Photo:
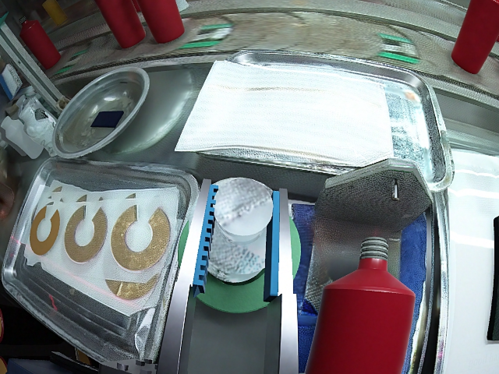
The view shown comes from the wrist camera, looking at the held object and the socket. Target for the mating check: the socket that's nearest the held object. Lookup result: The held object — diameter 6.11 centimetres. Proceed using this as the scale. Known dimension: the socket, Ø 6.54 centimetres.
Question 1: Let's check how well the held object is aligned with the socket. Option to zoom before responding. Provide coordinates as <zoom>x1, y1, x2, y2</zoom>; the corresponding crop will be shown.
<zoom>110, 154, 330, 374</zoom>
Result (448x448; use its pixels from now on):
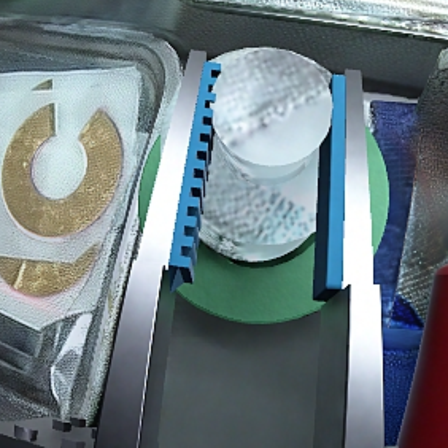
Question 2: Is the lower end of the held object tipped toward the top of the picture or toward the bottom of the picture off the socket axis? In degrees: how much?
up, 3°
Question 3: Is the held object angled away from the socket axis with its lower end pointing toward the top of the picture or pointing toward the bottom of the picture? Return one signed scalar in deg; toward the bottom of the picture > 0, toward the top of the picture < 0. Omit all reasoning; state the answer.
-3
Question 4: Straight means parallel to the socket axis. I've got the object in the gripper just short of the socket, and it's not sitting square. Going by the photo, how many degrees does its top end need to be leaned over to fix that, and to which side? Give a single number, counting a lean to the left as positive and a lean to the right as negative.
13°
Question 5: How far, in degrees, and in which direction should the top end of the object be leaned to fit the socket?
13° to the left
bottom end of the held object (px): (253, 188)
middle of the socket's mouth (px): (257, 193)
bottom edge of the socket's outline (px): (256, 268)
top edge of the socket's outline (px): (259, 123)
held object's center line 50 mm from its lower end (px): (258, 164)
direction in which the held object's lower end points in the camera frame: [-0.09, 0.39, 0.91]
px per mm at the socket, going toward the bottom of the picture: 2.2
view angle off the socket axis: 16°
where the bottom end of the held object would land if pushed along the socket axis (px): (257, 193)
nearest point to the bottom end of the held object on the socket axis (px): (253, 189)
